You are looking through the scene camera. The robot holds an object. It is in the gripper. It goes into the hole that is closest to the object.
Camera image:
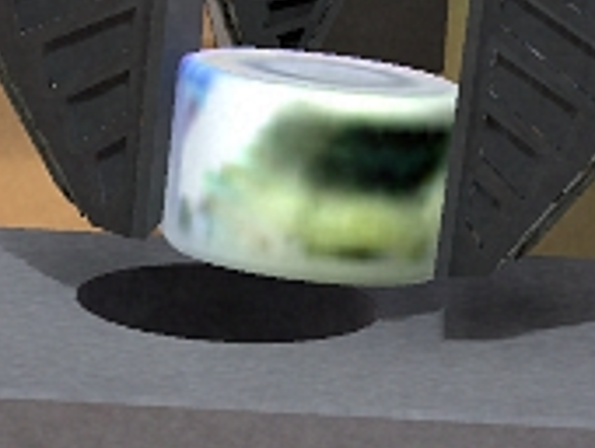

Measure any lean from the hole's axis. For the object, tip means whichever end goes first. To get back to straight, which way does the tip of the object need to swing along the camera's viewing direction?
Away from the camera
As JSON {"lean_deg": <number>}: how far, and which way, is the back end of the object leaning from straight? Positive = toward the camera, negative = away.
{"lean_deg": -5}
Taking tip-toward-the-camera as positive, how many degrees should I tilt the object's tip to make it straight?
-5 degrees
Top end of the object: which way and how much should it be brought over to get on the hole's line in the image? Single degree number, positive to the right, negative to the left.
-4°
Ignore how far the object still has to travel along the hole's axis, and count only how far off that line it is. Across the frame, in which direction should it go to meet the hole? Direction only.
left
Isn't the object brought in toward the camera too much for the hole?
No
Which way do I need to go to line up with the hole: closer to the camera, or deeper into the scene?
Closer to the camera.
